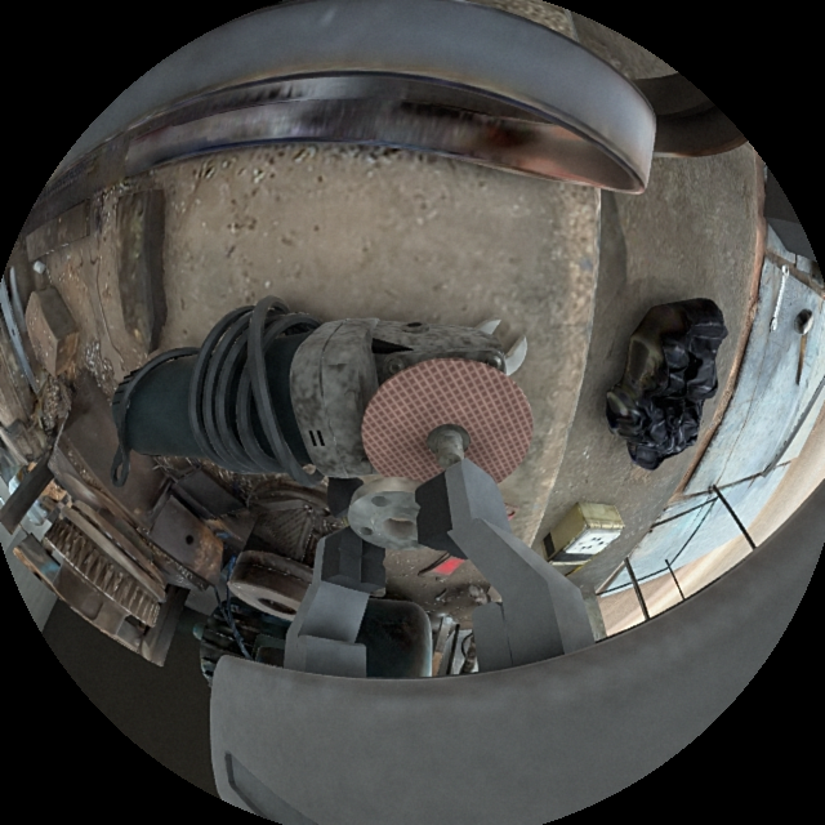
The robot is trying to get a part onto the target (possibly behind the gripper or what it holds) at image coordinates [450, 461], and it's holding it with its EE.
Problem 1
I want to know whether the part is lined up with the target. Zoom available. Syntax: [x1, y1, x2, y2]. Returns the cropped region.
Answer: [310, 410, 480, 580]
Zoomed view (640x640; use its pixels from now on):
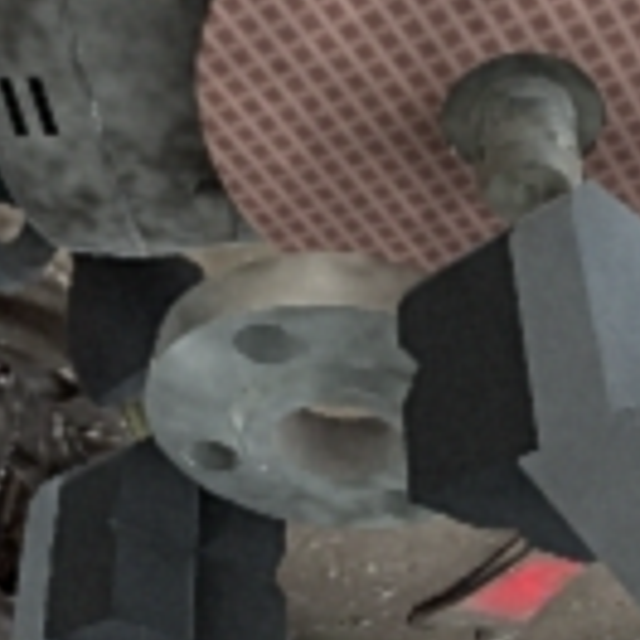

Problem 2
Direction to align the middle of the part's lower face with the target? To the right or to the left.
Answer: Right

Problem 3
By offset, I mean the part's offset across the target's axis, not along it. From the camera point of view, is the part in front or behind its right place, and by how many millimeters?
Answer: Behind, 3.4 mm

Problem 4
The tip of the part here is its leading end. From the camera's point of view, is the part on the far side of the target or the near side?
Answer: The far side
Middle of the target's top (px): (529, 194)
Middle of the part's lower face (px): (343, 381)
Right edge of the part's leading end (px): (533, 385)
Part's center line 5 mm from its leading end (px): (337, 432)
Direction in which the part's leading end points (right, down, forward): [0.05, -0.55, 0.83]
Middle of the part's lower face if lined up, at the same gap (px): (540, 357)
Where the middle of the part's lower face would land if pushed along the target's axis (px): (358, 220)
